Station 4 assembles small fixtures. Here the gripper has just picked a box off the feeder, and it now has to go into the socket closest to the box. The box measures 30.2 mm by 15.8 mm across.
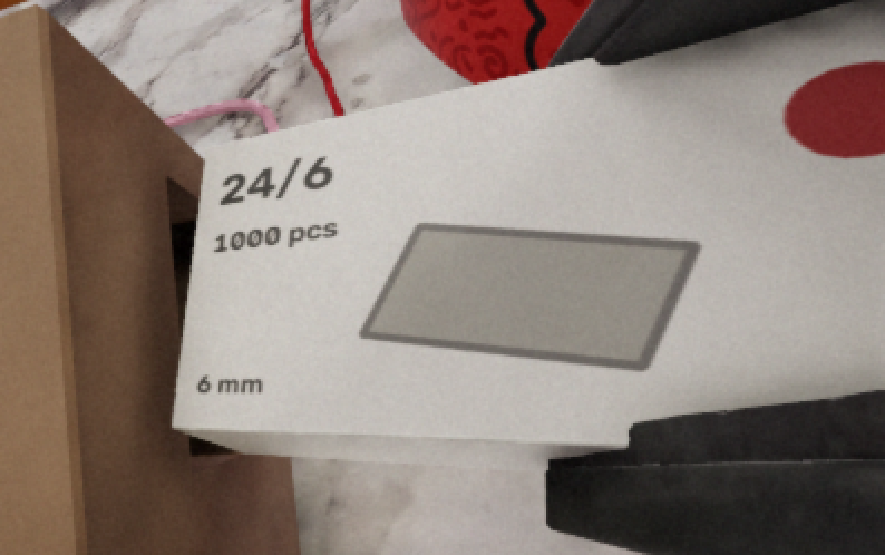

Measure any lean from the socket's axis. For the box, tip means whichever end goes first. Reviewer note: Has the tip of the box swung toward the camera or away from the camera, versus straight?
The tip has swung 10.9° away from the camera.
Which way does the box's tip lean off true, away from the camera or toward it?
Away
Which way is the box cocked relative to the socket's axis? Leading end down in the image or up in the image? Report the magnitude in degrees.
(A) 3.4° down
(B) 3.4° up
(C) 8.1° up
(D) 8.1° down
B
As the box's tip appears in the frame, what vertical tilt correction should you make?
Tip tilted down
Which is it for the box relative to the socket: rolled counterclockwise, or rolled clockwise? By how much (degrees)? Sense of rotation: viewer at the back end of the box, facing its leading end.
14.8° clockwise
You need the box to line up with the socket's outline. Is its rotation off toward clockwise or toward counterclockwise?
It's off toward clockwise.
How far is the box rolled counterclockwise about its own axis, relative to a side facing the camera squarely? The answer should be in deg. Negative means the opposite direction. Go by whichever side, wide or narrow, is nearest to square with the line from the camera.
-21.8
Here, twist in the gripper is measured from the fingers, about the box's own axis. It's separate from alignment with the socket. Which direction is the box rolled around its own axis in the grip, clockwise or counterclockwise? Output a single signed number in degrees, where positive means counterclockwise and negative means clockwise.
-2.4
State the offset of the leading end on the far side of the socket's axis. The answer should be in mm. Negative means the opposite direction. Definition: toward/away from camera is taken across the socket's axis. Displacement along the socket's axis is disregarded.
-10.3
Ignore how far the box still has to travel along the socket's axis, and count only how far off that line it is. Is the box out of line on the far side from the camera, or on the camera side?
On the camera side, 10.3 mm.
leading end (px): (224, 305)
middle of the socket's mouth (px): (207, 327)
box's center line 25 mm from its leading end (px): (474, 285)
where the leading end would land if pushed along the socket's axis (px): (176, 312)
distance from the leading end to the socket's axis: 10.6 mm
